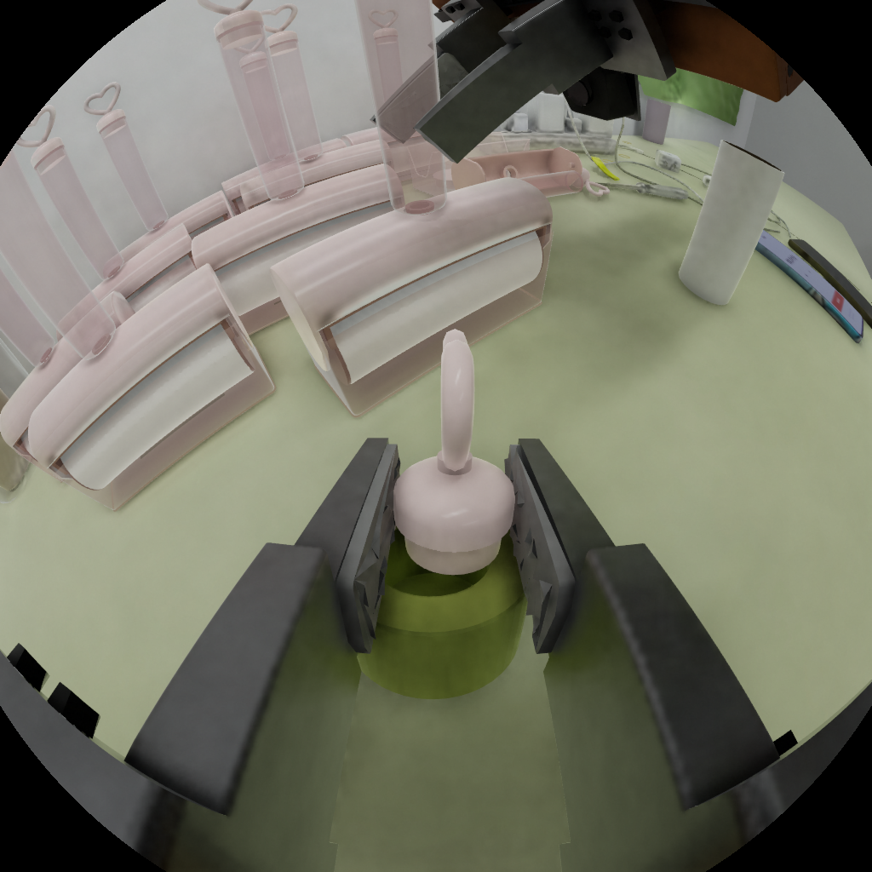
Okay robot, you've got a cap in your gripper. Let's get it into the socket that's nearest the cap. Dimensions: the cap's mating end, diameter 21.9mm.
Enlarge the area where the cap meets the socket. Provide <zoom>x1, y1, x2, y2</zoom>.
<zoom>250, 290, 690, 730</zoom>
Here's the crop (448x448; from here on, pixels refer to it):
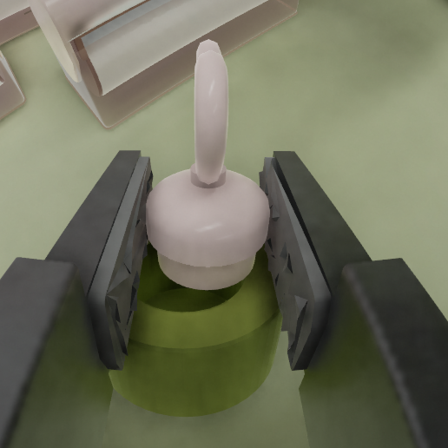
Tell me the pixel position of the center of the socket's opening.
(184, 269)
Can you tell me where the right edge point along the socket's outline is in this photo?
(245, 268)
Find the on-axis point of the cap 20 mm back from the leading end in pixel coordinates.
(208, 162)
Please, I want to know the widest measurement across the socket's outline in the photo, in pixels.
122
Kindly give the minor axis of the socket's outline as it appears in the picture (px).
75
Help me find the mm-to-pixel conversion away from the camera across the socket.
3.2
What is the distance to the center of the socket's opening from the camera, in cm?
6.9 cm
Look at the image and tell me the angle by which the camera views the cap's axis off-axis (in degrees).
50
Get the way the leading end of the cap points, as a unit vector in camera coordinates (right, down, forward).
[0.01, 0.92, 0.39]
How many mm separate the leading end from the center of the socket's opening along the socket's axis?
1.2 mm
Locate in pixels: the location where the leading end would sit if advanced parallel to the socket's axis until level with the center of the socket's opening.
(206, 261)
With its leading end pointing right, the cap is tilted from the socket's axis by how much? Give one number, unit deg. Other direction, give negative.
0
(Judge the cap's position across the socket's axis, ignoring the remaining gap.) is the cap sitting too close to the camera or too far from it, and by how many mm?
too far from the camera, 2.6 mm
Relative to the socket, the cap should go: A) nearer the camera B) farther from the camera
A
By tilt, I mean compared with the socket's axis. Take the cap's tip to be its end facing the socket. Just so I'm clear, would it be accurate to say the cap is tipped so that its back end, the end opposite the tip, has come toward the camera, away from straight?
Yes
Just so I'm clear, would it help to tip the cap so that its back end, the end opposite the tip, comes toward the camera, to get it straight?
No
